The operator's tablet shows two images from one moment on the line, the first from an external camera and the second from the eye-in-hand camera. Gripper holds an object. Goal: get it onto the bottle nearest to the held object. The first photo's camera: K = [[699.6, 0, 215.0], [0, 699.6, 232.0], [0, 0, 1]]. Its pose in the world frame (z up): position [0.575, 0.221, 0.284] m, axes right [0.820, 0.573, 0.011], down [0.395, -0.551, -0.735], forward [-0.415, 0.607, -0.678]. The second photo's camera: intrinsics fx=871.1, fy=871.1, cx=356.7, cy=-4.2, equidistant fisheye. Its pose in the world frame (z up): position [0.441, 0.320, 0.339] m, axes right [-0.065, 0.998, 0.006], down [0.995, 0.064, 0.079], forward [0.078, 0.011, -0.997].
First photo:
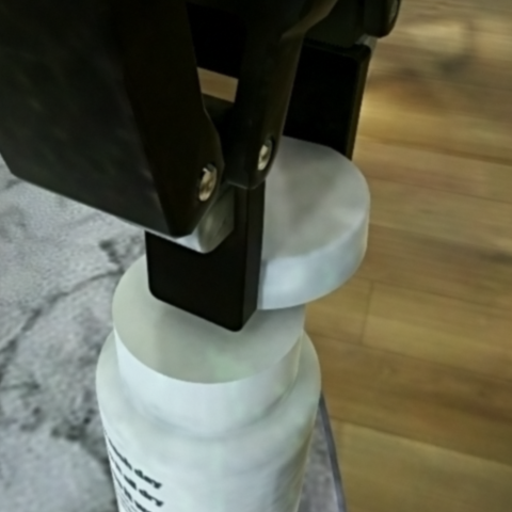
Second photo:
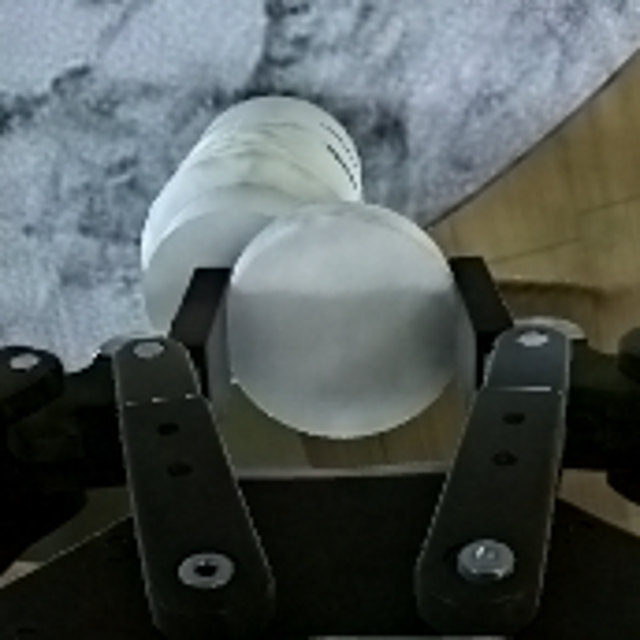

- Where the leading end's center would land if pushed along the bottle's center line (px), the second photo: [342, 305]

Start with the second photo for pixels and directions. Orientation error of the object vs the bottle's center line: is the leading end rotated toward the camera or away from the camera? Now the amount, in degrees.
Away, 5°

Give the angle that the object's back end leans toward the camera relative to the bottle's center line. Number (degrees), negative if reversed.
5
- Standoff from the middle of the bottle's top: 2.6 mm
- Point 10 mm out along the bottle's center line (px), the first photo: [209, 268]
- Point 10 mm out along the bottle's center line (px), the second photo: [233, 321]
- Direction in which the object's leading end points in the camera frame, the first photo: [0.06, 0.76, 0.64]
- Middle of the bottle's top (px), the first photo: [209, 302]
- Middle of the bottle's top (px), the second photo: [239, 301]
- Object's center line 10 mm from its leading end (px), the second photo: [342, 328]
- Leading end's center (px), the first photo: [261, 235]
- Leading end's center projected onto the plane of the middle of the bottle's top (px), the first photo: [260, 244]
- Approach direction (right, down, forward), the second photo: [-0.01, -0.08, 1.00]
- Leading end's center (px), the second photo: [342, 311]

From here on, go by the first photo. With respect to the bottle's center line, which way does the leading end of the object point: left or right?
Right

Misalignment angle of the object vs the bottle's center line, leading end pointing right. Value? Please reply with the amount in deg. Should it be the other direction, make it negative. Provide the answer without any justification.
4

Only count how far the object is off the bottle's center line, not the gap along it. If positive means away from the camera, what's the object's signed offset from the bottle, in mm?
+18.4 mm

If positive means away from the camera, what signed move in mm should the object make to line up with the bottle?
-18.4 mm
